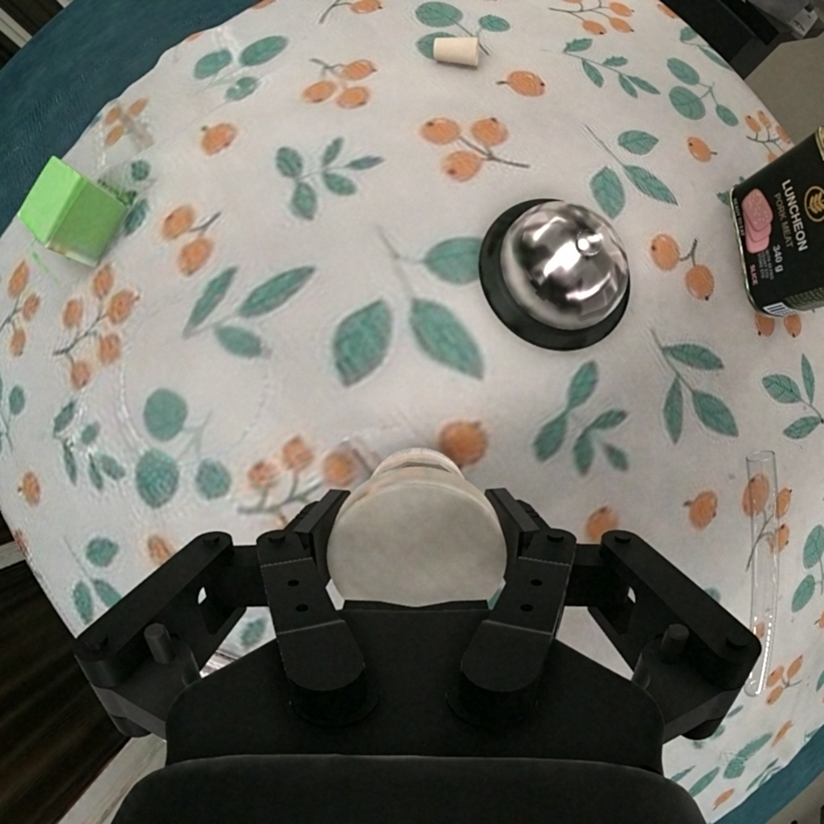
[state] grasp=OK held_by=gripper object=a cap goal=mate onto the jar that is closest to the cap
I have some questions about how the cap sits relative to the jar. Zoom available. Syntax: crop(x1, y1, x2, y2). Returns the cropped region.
crop(290, 360, 560, 630)
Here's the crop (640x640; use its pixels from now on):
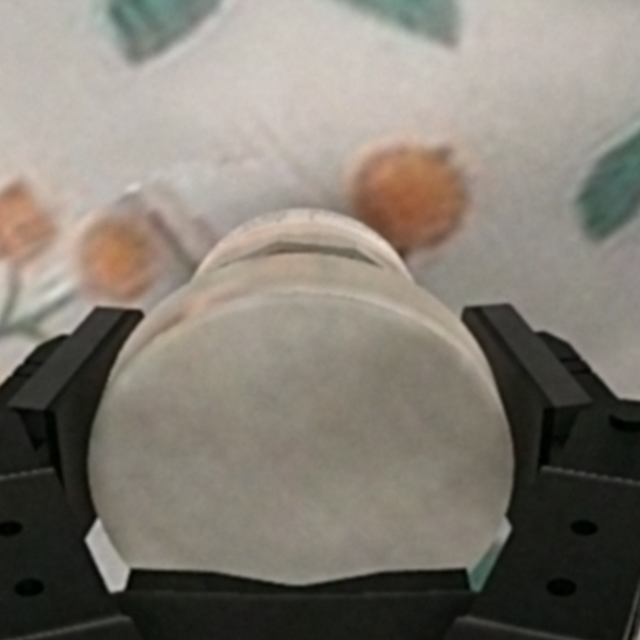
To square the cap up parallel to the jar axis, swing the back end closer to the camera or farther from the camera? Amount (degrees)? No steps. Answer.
closer, 11 degrees
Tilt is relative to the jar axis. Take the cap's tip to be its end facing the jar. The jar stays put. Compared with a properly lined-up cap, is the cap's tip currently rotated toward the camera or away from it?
The tip is rotated 11° toward the camera.
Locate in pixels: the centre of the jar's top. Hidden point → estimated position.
(301, 386)
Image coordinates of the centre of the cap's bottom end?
(301, 439)
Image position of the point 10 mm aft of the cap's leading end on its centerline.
(300, 477)
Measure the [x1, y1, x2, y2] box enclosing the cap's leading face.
[104, 252, 500, 592]
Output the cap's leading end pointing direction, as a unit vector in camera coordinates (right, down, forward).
[0.02, -0.21, 0.98]
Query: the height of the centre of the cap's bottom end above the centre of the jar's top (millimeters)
27.1 mm
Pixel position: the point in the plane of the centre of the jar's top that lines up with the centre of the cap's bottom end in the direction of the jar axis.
(302, 385)
